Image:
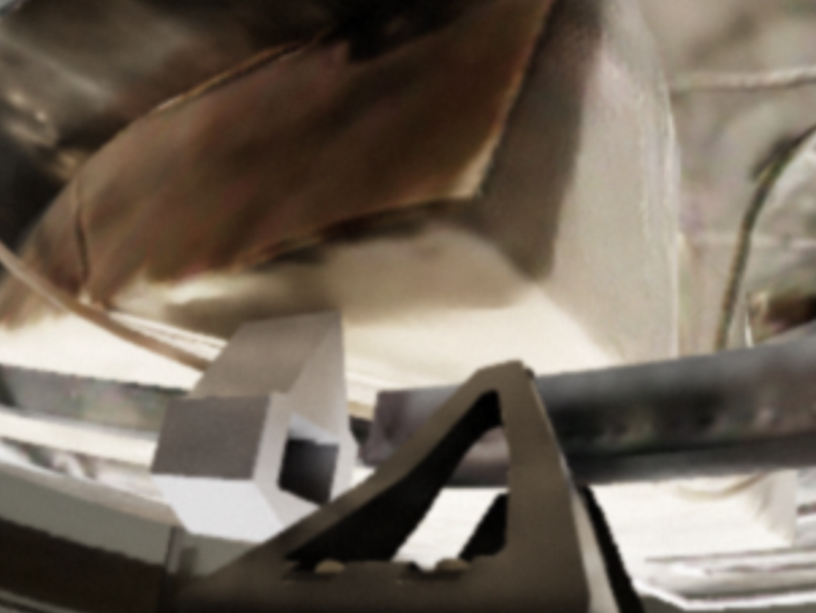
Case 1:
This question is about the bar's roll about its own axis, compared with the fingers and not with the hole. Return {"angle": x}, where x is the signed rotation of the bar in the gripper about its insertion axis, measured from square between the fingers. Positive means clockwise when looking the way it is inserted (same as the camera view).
{"angle": -21}
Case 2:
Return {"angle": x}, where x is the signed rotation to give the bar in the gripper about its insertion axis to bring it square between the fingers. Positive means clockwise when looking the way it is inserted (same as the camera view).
{"angle": 21}
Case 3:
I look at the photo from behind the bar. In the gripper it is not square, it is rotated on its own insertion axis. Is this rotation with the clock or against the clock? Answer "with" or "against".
against
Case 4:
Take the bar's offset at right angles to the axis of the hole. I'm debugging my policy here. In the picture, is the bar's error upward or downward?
Upward
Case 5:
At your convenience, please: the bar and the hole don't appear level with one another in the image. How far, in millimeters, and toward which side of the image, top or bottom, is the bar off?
Toward the top, 5 mm
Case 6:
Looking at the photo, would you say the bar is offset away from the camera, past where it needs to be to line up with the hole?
No
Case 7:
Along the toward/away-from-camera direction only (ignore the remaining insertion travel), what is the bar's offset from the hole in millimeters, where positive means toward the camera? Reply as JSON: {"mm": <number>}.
{"mm": 4}
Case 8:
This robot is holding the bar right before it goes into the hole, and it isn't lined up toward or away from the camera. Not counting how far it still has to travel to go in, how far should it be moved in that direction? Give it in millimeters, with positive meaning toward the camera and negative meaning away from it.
-4 mm
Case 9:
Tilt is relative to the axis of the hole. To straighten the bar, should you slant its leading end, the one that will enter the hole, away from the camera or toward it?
toward
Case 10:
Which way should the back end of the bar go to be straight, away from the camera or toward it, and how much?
Away from the camera, 4 degrees.
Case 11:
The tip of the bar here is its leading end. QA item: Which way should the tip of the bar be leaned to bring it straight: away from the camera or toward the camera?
The tip should be leaned 4° toward the camera.
